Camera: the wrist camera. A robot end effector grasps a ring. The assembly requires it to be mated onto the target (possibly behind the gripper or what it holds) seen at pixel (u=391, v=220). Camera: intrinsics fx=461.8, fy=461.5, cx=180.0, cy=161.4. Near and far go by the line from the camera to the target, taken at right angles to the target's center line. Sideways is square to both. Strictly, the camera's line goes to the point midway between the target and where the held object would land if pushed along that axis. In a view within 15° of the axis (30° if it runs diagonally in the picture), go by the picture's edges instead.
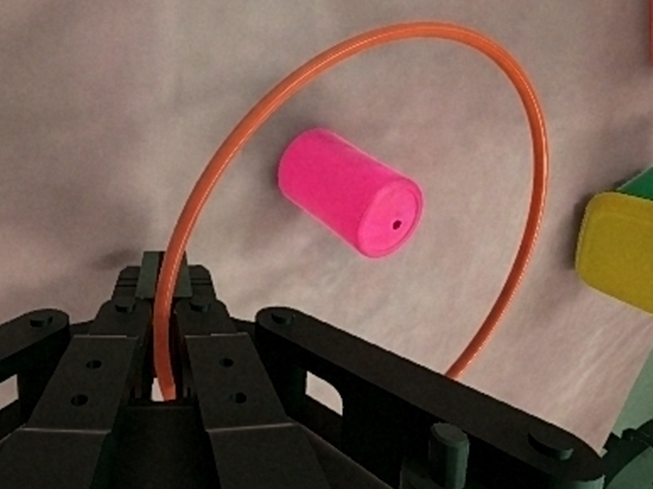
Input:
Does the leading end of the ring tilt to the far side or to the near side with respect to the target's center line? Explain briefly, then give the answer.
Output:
If it were straight, the ring would be seen about 57° from end-on
It's seen about 55° from end-on
Its rear end leans 57 - 55 = 2° to the near side, so its leading end points to the far side
=> Far side
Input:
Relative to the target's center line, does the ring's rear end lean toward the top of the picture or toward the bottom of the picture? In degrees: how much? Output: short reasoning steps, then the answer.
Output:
Leading end at (376, 271)
10 mm back along its center line: (403, 288)
If it were straight, that would be at (402, 290)
The difference has a component of 1.7 px toward the top of the picture
At about 3.52 px/mm, that's 1.7 / 3.52 = 0.5 mm
Its rear end leans asin(0.5 / 10) = 3° that way, so its leading end points toward the bottom of the picture
=> 3 degrees up
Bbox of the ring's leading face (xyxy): [151, 22, 538, 468]
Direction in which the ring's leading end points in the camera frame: [-0.39, -0.29, 0.87]
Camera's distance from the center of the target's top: 15.9 cm
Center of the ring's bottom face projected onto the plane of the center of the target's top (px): (361, 260)
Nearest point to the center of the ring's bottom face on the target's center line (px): (406, 229)
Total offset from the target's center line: 15.4 mm
